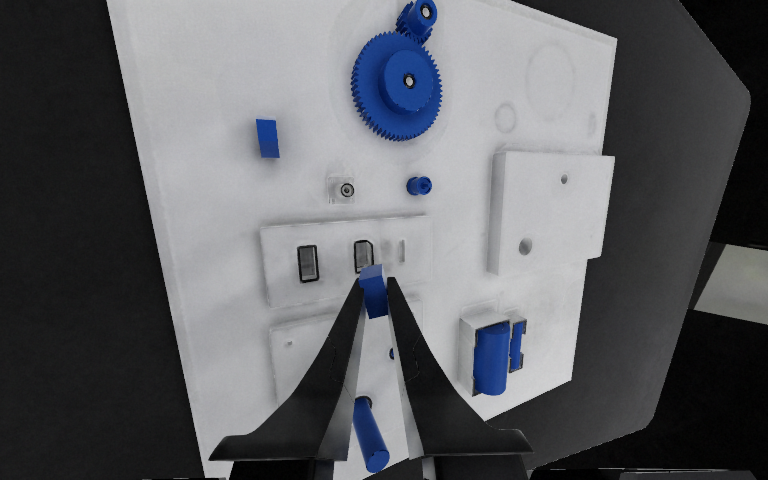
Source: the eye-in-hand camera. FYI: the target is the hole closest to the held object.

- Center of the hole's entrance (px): (363, 256)
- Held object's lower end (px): (376, 277)
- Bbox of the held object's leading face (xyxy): [367, 264, 385, 291]
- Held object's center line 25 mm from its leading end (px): (375, 296)
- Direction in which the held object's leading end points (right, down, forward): [0.00, -0.21, 0.98]
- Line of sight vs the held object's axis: 21°
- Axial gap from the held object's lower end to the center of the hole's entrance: 26 mm
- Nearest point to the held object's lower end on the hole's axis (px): (377, 267)
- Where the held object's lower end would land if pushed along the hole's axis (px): (363, 266)

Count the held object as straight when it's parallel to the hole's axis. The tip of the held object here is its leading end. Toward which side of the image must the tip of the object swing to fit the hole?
Left

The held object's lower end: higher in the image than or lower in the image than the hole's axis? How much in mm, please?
Lower, 6 mm

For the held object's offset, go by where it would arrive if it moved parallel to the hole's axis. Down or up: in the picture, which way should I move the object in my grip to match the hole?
up

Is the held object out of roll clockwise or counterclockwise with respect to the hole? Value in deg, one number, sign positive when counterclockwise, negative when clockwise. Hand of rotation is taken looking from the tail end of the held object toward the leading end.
+13

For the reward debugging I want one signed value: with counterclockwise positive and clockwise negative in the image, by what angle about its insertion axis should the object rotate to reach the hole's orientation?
-13°

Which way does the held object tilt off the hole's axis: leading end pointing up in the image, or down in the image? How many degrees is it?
Up, 2°
